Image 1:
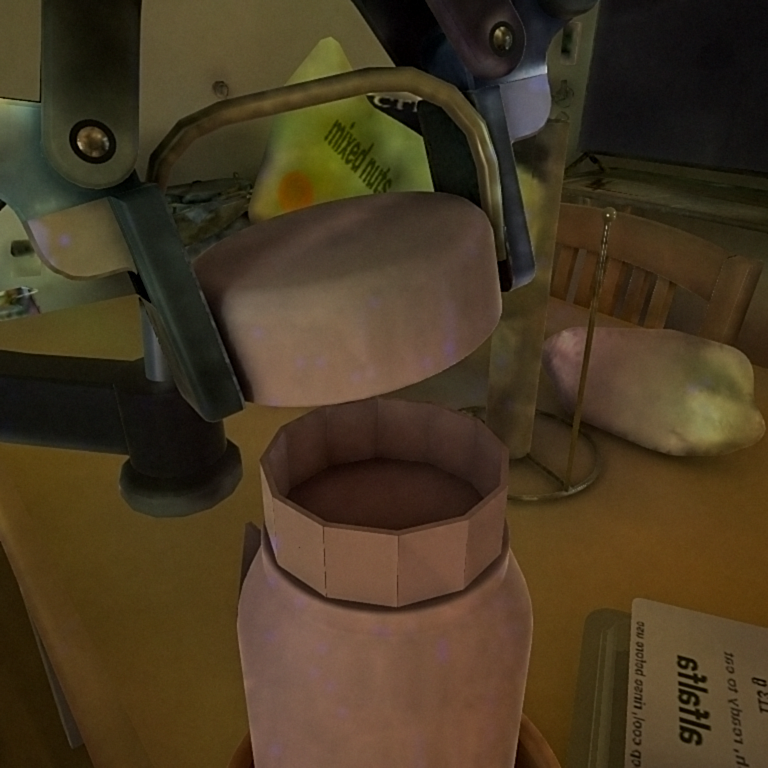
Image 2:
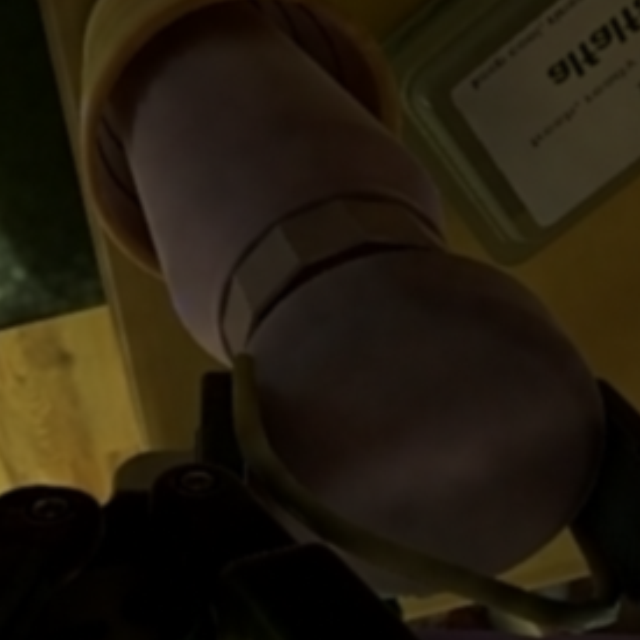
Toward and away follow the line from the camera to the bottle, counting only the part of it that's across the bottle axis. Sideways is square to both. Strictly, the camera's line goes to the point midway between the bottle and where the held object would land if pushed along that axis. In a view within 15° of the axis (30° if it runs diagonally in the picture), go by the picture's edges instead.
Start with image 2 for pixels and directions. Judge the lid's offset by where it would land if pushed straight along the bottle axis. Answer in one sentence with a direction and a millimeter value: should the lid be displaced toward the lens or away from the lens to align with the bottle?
It should be displaced 7.8 mm away from the lens.
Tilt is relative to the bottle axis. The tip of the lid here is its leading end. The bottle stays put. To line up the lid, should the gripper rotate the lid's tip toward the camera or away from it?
Rotate the tip 9° toward the camera.
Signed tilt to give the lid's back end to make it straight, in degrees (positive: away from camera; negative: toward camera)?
+9°
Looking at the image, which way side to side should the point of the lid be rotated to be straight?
Left
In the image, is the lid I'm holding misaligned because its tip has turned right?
Yes
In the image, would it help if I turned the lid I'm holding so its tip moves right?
No
